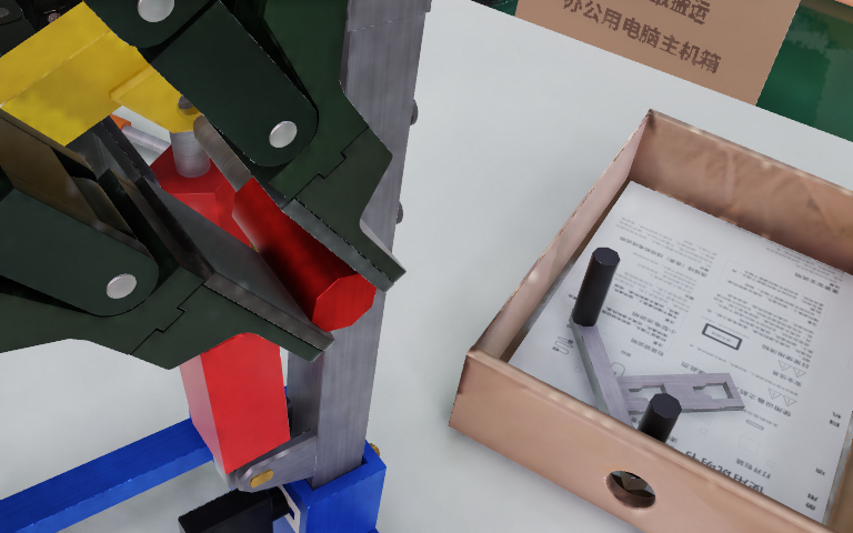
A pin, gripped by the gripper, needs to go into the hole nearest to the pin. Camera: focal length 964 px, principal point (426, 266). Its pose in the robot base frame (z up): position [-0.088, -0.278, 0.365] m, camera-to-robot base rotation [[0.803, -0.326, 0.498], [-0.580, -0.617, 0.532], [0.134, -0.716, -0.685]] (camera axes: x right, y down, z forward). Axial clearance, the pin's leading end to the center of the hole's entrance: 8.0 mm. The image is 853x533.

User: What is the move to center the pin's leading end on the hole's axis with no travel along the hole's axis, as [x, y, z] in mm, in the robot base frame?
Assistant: [2.0, 0.0, -1.0]
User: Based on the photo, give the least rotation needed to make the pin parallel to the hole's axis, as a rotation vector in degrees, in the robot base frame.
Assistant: [3, 0, 2]
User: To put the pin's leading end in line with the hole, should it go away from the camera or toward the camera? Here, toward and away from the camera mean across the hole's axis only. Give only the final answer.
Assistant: Away
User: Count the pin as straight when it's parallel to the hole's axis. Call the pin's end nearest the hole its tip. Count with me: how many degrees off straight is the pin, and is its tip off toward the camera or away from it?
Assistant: 4 degrees, away from the camera.
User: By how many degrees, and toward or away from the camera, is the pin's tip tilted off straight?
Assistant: 4 degrees, away from the camera.
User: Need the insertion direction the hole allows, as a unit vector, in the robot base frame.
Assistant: [0.00, 1.00, 0.02]
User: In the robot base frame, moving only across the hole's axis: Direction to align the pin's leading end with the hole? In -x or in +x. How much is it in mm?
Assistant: 2.0 mm +x
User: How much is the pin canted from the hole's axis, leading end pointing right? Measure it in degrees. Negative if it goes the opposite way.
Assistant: +1
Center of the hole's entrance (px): (194, 103)
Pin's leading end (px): (203, 123)
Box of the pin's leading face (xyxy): [190, 111, 215, 135]
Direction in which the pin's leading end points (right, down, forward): [-0.55, -0.61, 0.57]
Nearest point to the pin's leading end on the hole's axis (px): (212, 125)
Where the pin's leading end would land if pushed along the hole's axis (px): (184, 101)
